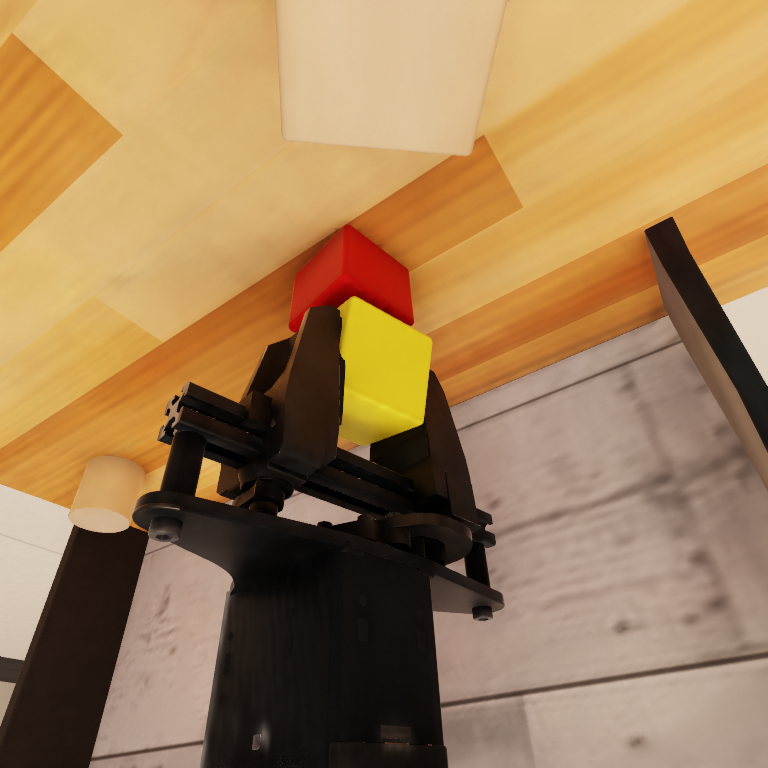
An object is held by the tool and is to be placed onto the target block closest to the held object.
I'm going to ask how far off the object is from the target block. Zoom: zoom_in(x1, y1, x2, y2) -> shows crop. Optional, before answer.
zoom_in(190, 220, 470, 500)
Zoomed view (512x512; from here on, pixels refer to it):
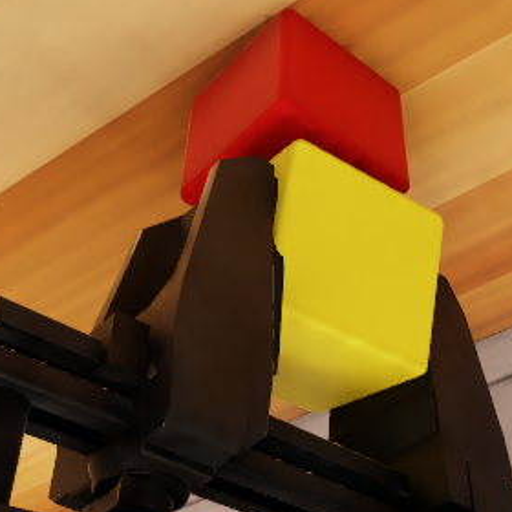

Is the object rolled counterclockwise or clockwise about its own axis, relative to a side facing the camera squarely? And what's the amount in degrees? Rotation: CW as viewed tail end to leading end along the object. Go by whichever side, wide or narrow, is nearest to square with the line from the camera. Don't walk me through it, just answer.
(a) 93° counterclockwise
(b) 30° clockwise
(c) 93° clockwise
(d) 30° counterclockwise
b

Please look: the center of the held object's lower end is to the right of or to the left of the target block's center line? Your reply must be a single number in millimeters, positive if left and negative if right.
-4.9

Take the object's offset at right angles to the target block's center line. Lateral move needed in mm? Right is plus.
-4.9 mm

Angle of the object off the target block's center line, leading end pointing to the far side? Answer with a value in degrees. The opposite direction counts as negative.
-13

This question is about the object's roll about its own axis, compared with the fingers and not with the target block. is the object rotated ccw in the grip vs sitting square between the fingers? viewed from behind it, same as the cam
yes

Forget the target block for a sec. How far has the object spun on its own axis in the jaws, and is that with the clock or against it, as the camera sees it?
6 degrees against the clock

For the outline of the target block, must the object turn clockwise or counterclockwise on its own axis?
clockwise

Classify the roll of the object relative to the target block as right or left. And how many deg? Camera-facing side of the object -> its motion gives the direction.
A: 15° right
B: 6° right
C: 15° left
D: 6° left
D

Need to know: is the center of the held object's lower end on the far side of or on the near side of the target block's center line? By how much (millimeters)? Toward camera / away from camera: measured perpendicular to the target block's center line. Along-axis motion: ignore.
2.6 mm to the near side

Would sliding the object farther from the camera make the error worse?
No

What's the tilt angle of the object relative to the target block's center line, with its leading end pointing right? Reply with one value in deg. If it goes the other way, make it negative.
+9

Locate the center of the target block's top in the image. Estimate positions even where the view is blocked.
(295, 197)

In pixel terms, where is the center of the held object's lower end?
(323, 210)

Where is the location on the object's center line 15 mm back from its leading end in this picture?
(309, 287)

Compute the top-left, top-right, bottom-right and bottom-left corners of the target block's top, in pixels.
(176, 202), (284, 101), (413, 191), (304, 275)

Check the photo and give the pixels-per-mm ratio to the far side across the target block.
4.1

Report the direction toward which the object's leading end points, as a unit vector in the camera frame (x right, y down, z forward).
[0.13, -0.88, 0.46]

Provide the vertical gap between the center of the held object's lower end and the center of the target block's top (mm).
6.1

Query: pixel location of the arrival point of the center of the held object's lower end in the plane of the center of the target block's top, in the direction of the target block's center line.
(323, 186)

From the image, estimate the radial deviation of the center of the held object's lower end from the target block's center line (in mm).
5.6
